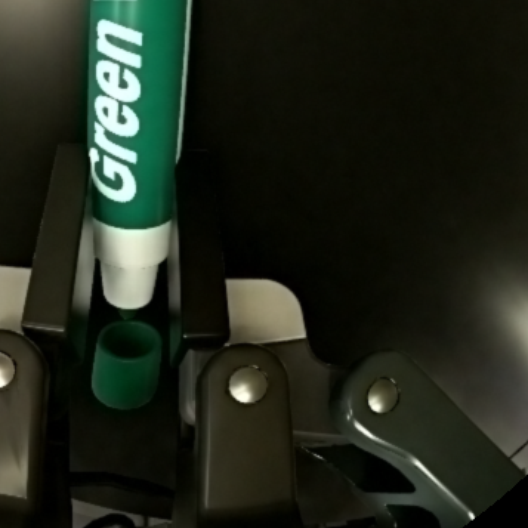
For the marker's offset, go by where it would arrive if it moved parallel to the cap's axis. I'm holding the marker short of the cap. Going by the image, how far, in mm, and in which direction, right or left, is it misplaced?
0.7 mm, left

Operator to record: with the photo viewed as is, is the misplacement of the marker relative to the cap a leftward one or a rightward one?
Leftward

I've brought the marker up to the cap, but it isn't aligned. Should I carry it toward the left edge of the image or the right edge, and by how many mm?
The right edge, 0.7 mm
